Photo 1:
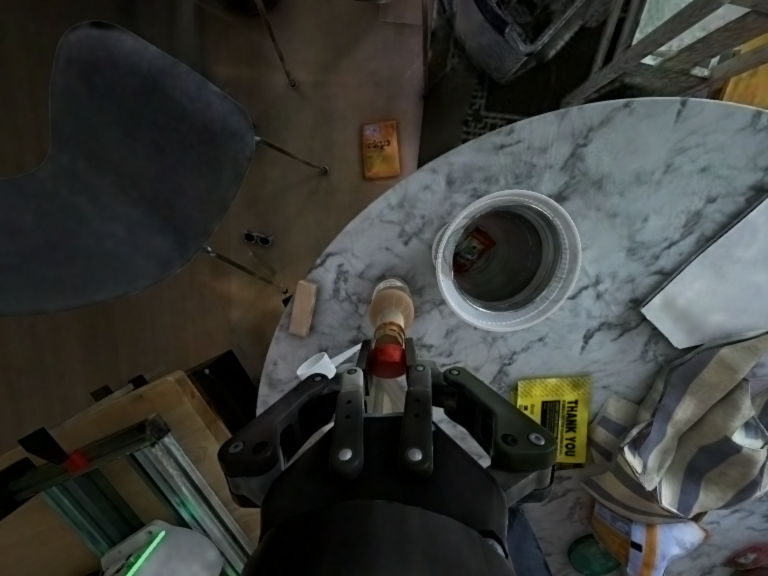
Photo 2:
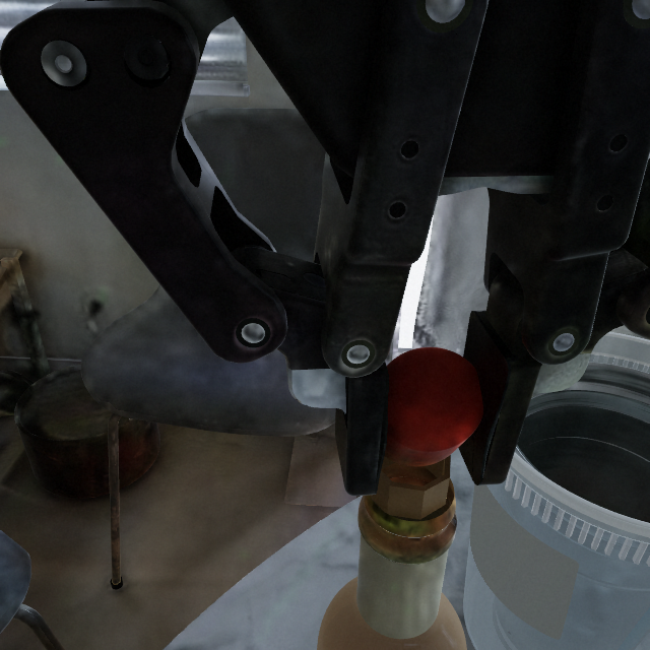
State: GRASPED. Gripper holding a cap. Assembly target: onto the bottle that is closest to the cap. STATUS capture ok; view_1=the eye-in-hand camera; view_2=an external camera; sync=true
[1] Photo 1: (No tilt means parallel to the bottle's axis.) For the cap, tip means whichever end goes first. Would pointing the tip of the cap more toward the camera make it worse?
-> Yes
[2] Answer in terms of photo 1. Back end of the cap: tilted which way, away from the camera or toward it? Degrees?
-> Away from the camera, 31°
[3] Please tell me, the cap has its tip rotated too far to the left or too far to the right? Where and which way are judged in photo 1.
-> Too far to the left.
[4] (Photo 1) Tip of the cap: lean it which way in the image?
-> Right
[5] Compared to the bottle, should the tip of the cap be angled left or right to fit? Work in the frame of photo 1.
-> Right.
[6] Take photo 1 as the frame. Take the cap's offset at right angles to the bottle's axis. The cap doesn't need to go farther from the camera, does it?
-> Yes, it does.
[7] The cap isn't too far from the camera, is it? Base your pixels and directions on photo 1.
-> No, it isn't.
